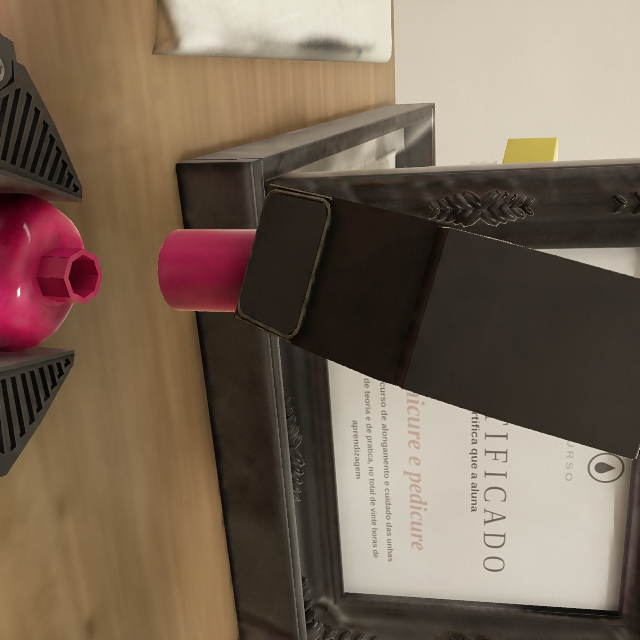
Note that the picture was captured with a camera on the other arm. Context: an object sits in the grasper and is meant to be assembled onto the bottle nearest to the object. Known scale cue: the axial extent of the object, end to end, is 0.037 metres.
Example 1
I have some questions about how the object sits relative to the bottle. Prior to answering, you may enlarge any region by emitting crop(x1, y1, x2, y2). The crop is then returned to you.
crop(0, 110, 330, 440)
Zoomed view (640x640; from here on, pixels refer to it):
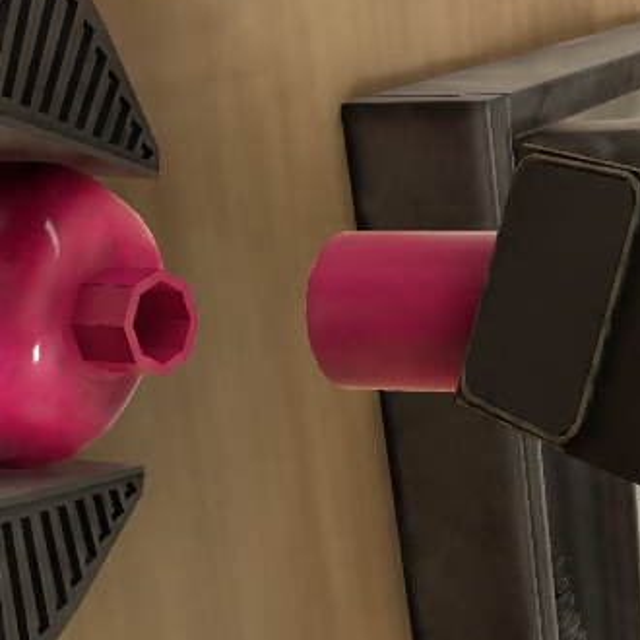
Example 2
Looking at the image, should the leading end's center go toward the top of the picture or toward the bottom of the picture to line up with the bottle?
Down
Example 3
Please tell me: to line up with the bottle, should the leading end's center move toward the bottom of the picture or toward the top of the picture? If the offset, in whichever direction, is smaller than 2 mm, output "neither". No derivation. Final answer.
Down
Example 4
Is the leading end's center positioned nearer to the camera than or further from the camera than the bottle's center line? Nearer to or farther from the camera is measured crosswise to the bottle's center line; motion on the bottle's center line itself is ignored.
Nearer
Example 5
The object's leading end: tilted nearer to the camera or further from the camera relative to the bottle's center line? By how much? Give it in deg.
5° nearer
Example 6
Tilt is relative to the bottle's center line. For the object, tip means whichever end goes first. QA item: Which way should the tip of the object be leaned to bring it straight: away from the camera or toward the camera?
The tip should be leaned 5° away from the camera.
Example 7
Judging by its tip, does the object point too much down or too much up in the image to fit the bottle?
down
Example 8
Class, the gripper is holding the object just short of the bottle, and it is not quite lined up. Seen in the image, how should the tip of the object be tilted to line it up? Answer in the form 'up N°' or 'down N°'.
up 2°
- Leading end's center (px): (343,310)
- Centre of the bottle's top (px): (162,322)
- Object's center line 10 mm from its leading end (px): (422,312)
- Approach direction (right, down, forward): [-0.92, -0.07, 0.38]
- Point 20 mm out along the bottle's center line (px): (293,330)
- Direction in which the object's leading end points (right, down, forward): [-0.95, -0.03, 0.30]
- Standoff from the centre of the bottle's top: 31.1 mm
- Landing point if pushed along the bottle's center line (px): (129,299)
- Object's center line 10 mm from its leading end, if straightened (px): (419,314)
